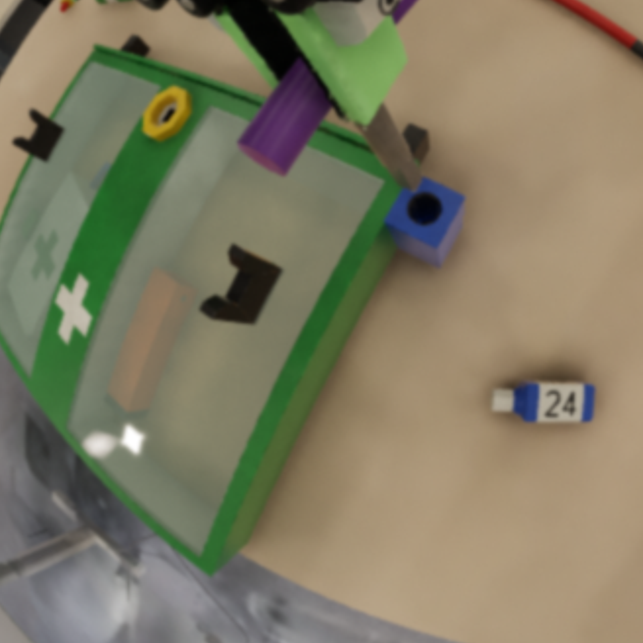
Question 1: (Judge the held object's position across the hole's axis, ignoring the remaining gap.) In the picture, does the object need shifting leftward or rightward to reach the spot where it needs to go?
It needs shifting rightward.

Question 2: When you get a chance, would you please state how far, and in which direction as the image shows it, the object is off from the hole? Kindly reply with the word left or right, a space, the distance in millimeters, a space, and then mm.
left 2.8 mm

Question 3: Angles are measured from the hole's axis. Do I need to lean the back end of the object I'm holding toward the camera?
Yes.

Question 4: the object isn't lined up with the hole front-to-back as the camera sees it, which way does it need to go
forward, toward the camera

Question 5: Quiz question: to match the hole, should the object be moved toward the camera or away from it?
Toward it

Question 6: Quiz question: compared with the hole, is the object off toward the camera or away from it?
Away from it

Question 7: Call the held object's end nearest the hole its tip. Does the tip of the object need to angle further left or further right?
Further left

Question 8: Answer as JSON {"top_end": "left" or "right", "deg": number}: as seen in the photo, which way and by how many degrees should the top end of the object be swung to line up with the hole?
{"top_end": "right", "deg": 10.1}
